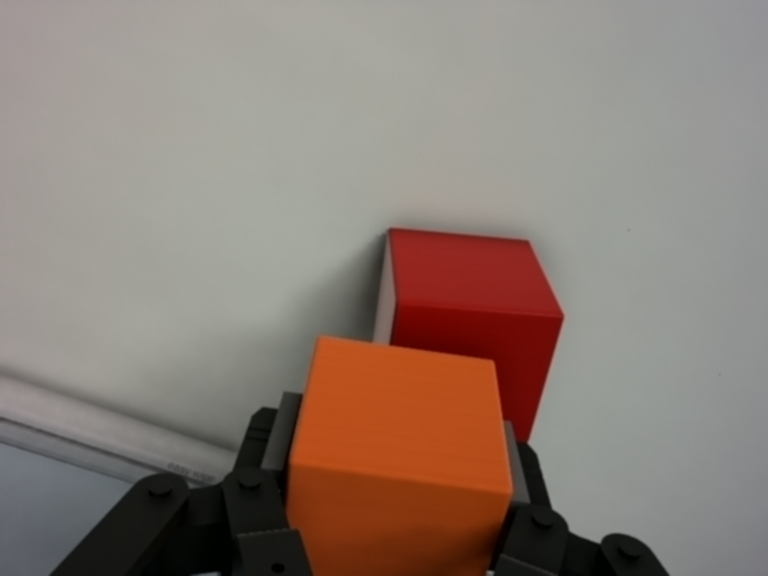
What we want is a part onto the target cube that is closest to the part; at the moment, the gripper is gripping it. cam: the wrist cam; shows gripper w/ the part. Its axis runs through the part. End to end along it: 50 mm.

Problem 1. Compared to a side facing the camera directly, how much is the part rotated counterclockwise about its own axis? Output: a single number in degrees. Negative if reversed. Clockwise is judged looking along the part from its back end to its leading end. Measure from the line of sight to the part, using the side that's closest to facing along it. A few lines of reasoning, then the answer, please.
Across its leading end, its midline runs from (308, 403) to (476, 426)
Square to the camera, that would run from (308, 410) to (478, 419)
So it's rolled about 6° clockwise
Final answer: -6

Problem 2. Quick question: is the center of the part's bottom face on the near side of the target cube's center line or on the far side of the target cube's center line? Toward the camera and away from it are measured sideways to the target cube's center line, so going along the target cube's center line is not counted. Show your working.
Leading end at (393, 414), target cube at (467, 377)
Gap along the axis ≈ 10.1 mm
Pushed straight on, it lands at (391, 393)
Its miss has a component of 4.5 px to the far side
Scale that way ≈ 2.6 px/mm
Offset = 4.5 / 2.6 = 1.7 mm
Final answer: Far side

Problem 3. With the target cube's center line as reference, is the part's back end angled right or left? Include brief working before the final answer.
Leading end at (393, 414)
50 mm back along its center line: (385, 552)
If it were straight, that would be at (403, 553)
The difference has a component of 17.7 px left
At about 4.24 px/mm, that's 17.7 / 4.24 = 4.2 mm
Its back end leans asin(4.2 / 50) = 5° that way, so its leading end points right
Final answer: Left

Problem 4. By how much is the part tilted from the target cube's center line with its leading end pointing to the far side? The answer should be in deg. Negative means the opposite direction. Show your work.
If it were straight, the part would be seen about 40° from end-on
It's seen about 40° from end-on
Its back end leans 40 - 40 = 0°
Final answer: 0

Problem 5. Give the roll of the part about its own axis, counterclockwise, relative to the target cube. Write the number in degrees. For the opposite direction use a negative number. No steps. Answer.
-1
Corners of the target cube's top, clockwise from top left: (396, 301), (566, 315), (529, 444), (376, 434)
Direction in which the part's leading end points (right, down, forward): [0.05, -0.50, 0.87]
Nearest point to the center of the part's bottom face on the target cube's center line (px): (472, 398)
